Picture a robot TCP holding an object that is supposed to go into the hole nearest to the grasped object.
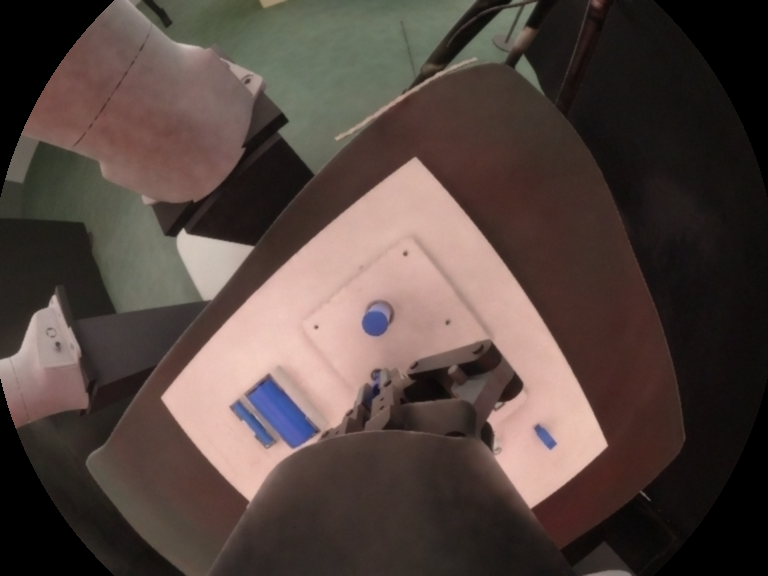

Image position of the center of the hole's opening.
[378, 375]

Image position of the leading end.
[379, 376]

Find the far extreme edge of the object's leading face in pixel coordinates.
[378, 381]

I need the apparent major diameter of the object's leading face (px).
10 px

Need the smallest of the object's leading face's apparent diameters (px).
9 px

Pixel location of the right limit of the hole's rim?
[384, 376]

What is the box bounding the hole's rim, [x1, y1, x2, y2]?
[373, 370, 384, 380]

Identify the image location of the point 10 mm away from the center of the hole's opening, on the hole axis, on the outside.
[377, 380]

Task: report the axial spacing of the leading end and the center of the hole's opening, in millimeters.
2 mm

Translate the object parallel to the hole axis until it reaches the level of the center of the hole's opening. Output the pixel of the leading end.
[379, 375]

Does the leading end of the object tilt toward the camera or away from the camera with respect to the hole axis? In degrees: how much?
Can't tell exactly from this view: somewhere between 9.0° toward and 54.0° away. A closer look or another angle would help.

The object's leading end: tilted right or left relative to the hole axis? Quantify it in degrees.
Can't tell exactly from this view: probably between 23.0° left and 39.0° right. I'd look again from closer, or from another side.

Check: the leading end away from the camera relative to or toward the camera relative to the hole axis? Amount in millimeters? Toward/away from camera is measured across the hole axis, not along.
0 mm

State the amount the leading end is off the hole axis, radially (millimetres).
1 mm
